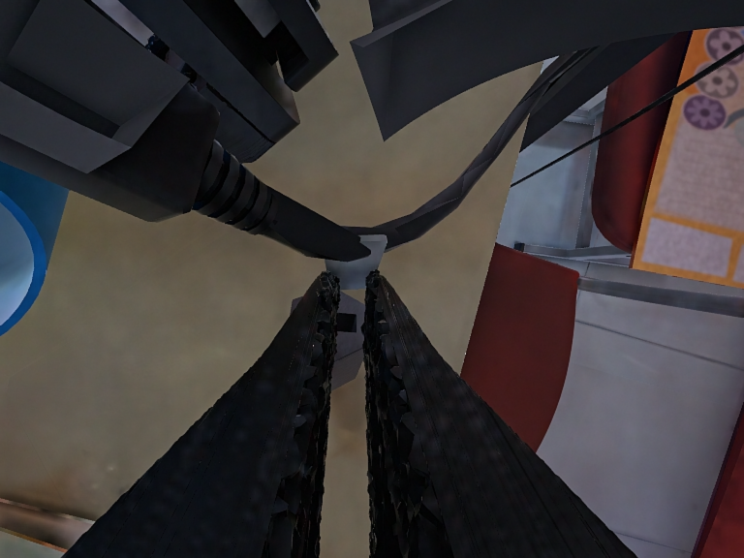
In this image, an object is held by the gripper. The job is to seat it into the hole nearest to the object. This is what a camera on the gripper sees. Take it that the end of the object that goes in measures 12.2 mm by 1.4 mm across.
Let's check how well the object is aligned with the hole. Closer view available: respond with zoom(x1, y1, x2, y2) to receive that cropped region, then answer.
zoom(240, 170, 470, 400)
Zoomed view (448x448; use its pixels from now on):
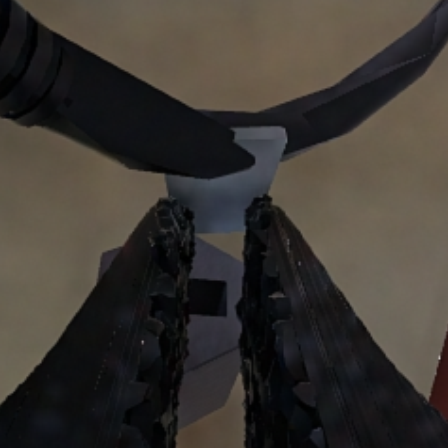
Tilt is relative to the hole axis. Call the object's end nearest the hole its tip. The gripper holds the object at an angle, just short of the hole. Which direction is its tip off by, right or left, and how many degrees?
Right, 3 degrees
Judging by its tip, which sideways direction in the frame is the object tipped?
Right
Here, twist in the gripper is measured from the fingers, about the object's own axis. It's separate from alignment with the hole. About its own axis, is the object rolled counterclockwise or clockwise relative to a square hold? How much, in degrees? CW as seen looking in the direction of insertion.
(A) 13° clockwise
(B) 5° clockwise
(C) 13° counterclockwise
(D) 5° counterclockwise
D
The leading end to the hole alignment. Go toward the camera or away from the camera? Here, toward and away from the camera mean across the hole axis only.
toward
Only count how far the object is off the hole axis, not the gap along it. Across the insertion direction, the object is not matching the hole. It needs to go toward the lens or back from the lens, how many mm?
Toward the lens, 0.8 mm.
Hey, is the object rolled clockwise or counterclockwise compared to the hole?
counterclockwise
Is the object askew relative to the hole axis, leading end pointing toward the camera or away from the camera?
away
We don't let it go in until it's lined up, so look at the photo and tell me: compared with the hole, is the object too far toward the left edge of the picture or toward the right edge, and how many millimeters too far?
Toward the right edge, 4.1 mm
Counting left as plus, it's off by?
-4.1 mm
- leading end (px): (215, 229)
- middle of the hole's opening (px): (175, 294)
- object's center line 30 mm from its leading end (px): (224, 138)
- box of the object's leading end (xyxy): [175, 222, 255, 235]
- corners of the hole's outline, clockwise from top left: (123, 272), (227, 281), (227, 317), (118, 309)
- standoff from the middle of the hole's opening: 18.6 mm
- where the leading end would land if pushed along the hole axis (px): (199, 295)
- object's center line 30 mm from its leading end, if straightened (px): (257, 58)
